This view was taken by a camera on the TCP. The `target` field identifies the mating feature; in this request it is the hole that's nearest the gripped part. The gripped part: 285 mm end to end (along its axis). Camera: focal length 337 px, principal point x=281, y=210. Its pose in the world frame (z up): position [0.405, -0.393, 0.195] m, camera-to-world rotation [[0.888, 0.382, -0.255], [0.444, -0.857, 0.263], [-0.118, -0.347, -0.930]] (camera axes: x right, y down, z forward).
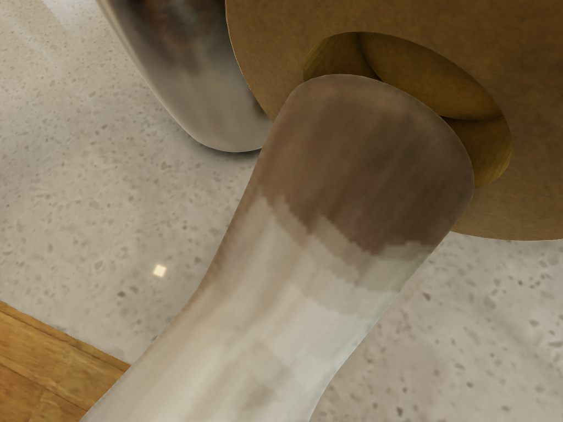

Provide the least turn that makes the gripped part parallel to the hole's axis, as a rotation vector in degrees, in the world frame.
[0, 0, 0]

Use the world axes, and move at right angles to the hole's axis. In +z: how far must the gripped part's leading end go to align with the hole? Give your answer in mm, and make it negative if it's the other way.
1.7

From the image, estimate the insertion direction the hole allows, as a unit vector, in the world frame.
[0.12, 0.99, 0.00]

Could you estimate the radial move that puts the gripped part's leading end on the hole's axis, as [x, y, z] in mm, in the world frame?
[1.0, -0.1, 1.7]

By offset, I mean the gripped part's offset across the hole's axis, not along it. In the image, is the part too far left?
Yes

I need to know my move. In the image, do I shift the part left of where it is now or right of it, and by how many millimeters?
Right of it, 0.7 mm

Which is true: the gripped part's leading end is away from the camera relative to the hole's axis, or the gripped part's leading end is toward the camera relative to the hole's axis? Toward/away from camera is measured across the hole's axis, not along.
Away

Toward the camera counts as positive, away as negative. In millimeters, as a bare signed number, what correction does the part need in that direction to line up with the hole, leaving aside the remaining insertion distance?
1.8

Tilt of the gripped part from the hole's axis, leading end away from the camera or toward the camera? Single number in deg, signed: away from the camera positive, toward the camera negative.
0

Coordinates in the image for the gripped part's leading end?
x=381, y=138

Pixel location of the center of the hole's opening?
x=394, y=124

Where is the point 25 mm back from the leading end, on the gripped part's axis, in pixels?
x=327, y=224

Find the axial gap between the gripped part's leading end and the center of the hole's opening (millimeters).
3.8

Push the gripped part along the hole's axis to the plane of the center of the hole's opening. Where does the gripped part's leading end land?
x=389, y=126
